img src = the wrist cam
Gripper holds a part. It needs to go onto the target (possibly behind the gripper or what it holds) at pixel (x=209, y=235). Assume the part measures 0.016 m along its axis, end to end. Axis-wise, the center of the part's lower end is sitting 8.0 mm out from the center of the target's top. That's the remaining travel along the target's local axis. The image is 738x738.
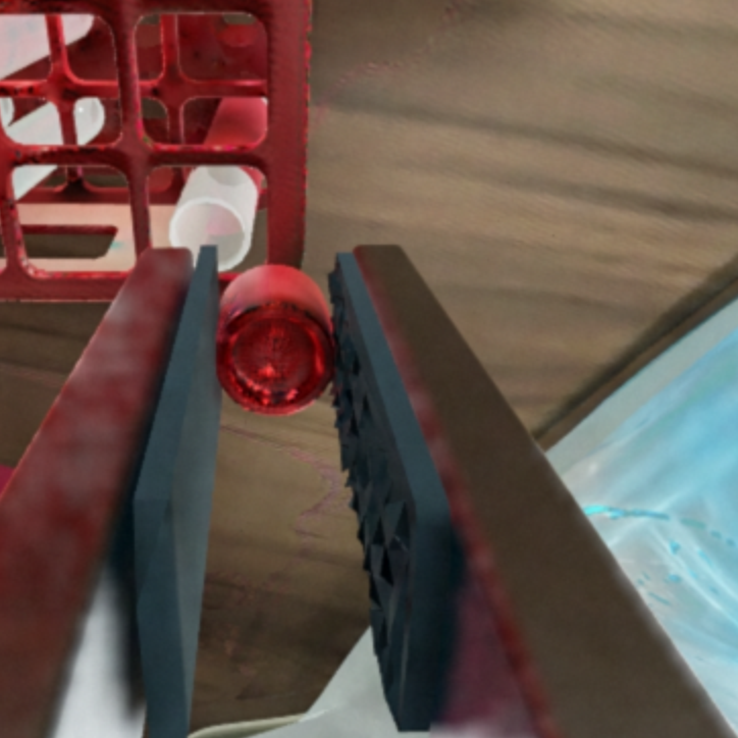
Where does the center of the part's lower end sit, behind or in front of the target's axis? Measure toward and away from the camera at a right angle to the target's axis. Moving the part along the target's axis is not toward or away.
Behind
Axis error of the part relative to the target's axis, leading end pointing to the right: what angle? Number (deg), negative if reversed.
-1
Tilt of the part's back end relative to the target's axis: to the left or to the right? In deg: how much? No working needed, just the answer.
Right, 1 degree
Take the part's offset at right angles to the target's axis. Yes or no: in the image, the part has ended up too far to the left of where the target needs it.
No
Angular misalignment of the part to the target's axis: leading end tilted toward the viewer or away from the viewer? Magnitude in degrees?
Away, 11 degrees
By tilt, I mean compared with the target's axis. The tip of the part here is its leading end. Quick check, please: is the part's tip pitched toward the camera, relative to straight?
No
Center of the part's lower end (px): (272, 317)
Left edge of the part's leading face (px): (218, 308)
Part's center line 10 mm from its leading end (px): (273, 343)
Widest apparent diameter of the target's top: 83 px
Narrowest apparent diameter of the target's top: 76 px
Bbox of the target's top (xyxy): [168, 195, 251, 273]
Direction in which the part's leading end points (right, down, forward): [0.00, -0.34, 0.94]
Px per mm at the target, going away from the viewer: 6.8
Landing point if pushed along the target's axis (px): (275, 289)
